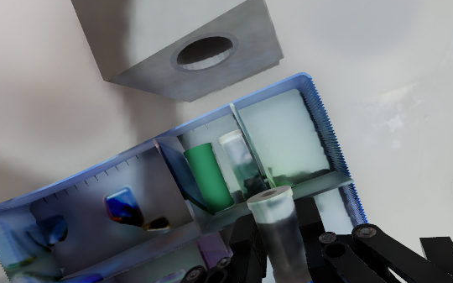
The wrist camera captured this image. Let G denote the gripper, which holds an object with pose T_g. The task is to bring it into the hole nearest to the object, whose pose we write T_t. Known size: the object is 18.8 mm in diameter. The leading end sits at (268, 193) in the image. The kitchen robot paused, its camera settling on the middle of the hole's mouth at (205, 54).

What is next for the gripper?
Shift the object 4.2 mm left and 3.7 mm away from the camera. Then push it straight in.
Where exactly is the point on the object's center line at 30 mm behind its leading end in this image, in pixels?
(292, 260)
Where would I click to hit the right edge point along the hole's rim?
(233, 44)
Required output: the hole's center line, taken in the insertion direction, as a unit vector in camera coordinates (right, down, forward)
[-0.35, -0.94, -0.07]
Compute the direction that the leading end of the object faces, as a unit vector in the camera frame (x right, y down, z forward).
[-0.34, -0.94, -0.07]
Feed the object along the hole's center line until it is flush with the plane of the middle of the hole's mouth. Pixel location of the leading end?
(214, 46)
